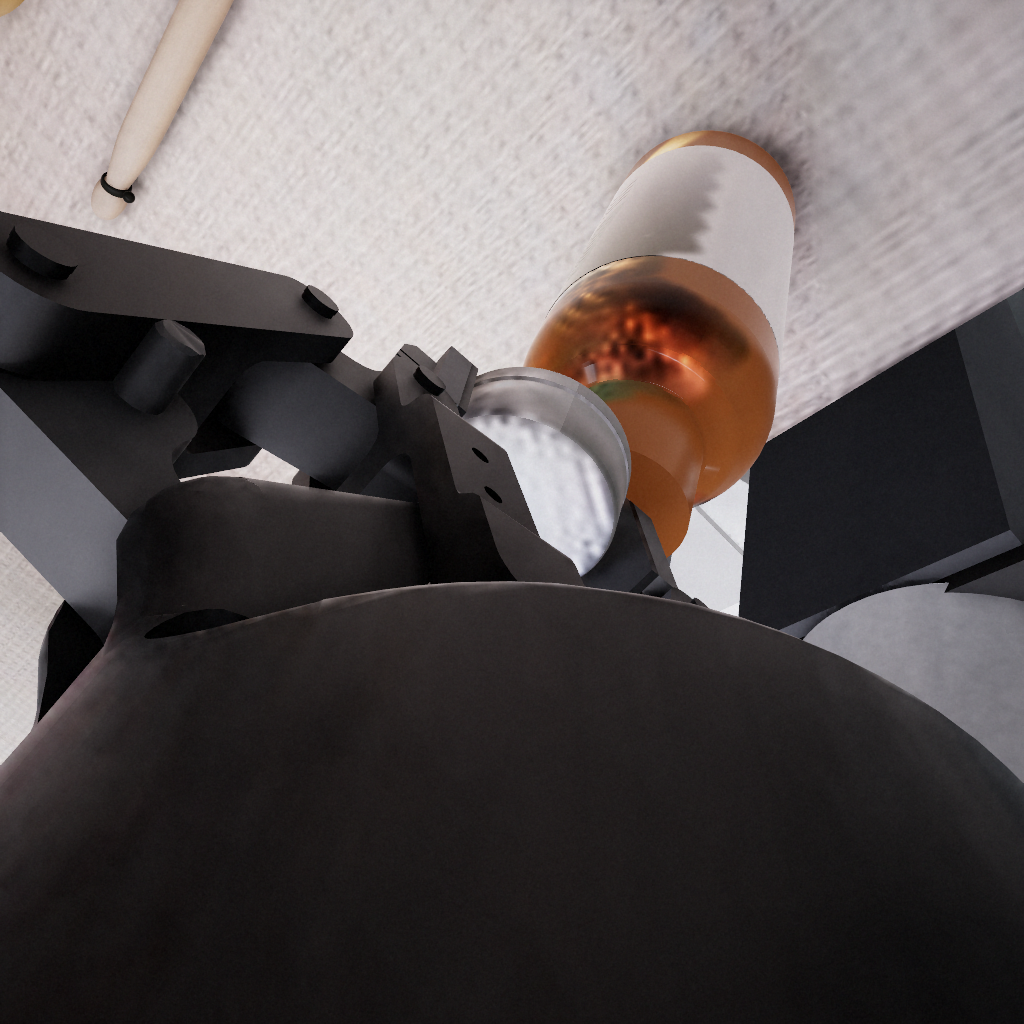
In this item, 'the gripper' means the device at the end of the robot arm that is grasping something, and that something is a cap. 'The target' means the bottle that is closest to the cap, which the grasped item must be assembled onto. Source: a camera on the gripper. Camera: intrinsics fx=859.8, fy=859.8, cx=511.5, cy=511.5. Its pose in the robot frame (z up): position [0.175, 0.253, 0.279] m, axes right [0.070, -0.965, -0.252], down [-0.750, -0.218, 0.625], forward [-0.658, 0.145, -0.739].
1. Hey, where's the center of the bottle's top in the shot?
(607, 511)
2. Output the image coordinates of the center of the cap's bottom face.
(528, 460)
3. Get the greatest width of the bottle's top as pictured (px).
162
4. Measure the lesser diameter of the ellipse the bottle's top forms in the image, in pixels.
123
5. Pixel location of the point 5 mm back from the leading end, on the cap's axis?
(524, 473)
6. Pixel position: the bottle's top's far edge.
(586, 566)
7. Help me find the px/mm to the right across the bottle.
4.8
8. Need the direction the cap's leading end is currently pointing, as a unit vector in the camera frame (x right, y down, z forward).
[0.19, -0.54, 0.82]
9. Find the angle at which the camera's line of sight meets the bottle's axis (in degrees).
40
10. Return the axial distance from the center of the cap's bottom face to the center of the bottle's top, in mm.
5.1
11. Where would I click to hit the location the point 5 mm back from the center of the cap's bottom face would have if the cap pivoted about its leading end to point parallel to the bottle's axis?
(522, 475)
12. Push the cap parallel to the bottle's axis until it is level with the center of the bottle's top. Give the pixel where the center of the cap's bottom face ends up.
(534, 446)
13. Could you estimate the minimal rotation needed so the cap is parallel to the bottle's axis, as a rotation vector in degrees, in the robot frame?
[-3, -7, 0]
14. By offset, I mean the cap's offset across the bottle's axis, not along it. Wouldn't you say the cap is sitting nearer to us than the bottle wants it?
Yes
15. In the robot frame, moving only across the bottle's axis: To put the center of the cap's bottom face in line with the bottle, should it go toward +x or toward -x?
-x
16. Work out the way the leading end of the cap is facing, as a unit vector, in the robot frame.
[-0.12, 0.05, -0.99]
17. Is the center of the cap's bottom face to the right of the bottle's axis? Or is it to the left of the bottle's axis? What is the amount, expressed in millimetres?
18.7 mm left
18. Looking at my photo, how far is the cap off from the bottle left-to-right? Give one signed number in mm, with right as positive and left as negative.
-18.7 mm
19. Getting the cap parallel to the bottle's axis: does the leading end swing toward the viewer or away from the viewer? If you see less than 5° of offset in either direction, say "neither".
toward
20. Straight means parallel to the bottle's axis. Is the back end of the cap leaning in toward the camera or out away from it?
toward
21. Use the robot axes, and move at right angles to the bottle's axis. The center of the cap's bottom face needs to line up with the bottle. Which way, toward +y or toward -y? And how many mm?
17.1 mm -y
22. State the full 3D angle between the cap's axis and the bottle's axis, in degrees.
7
